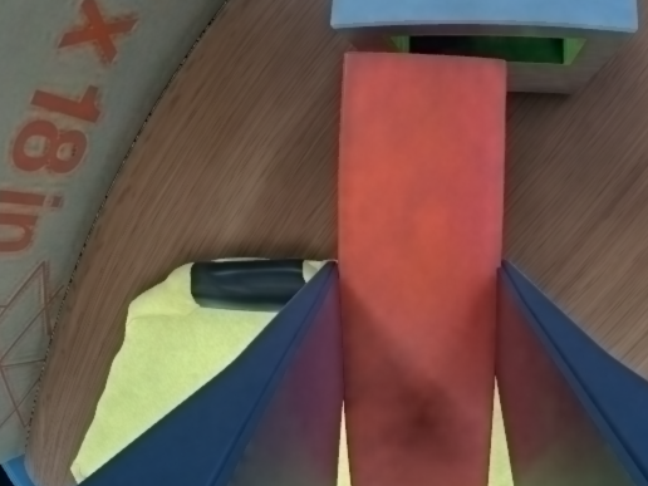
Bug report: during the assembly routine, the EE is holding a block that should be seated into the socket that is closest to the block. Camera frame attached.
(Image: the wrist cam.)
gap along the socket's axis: 3.8 mm
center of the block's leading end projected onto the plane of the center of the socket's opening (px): [424, 43]
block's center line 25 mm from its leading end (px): [419, 198]
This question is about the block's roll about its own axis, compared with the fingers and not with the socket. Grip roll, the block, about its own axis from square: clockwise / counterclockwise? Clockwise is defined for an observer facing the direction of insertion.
clockwise
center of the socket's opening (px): [484, 49]
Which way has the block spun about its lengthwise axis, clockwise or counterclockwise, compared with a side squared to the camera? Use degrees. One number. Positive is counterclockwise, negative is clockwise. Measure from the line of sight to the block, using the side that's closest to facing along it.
-3
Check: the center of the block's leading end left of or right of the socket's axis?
left
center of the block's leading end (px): [424, 62]
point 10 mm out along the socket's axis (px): [483, 100]
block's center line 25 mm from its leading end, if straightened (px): [419, 198]
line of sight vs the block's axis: 76°
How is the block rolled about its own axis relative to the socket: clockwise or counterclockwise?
clockwise
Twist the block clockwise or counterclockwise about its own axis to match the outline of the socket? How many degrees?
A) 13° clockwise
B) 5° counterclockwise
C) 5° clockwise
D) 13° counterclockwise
D
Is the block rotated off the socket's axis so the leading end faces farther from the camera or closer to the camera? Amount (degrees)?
1° farther
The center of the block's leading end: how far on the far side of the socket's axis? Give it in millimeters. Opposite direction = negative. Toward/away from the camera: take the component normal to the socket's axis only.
-3.0
